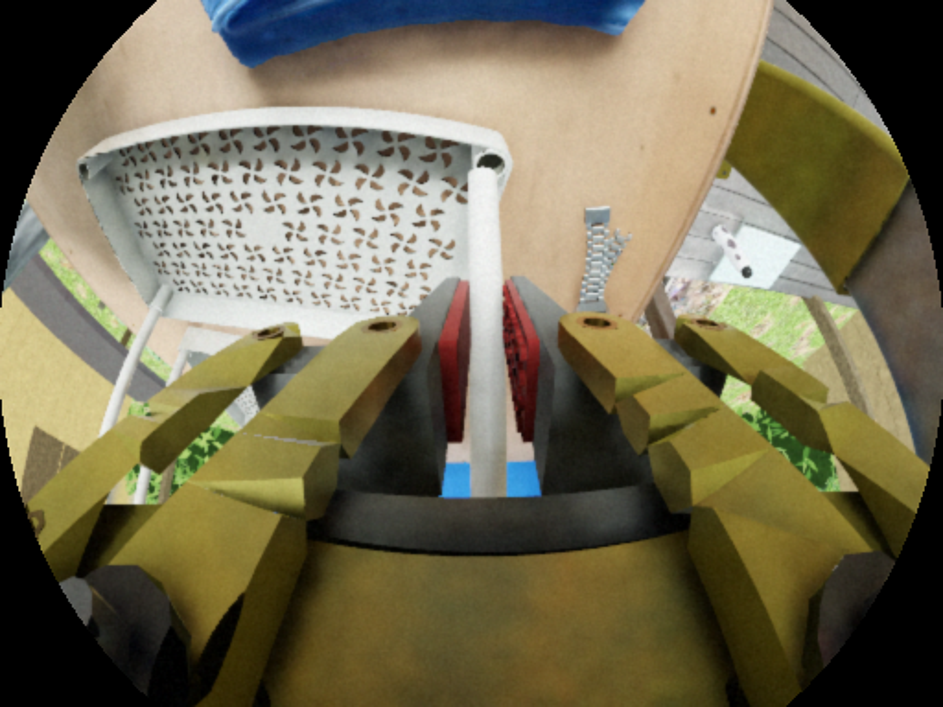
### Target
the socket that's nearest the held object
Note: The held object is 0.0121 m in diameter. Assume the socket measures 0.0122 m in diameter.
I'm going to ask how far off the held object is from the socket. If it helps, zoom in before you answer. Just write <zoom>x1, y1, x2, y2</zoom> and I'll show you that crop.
<zoom>400, 60, 590, 250</zoom>
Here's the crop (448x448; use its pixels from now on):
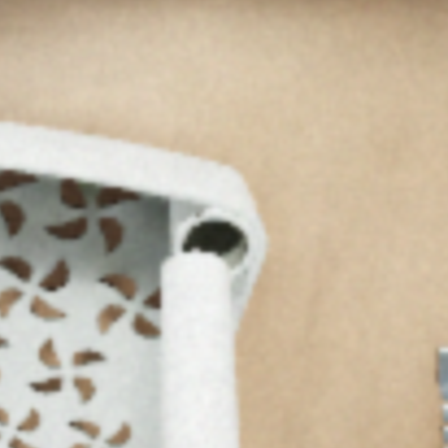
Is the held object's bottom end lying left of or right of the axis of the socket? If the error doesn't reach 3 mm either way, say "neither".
Left
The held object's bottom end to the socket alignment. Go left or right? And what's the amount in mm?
Right, 4.2 mm
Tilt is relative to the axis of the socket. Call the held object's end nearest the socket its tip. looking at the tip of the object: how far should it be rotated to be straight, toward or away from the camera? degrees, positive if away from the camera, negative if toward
+22.1°
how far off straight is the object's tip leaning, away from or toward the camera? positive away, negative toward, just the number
-22.1°
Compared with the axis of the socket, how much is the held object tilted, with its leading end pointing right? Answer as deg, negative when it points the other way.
+2.9
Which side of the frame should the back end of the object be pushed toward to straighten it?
Right
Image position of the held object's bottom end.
[194, 272]
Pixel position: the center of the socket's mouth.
[215, 249]
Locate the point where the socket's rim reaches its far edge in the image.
[218, 276]
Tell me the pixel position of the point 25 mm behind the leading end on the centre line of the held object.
[198, 385]
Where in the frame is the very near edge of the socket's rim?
[211, 220]
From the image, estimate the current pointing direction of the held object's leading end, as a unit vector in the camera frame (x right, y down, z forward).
[-0.01, -0.99, 0.17]
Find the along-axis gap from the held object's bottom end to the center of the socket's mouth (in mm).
9.7 mm
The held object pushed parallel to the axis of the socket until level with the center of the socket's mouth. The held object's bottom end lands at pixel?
[192, 250]
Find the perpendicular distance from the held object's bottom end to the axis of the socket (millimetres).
4.2 mm
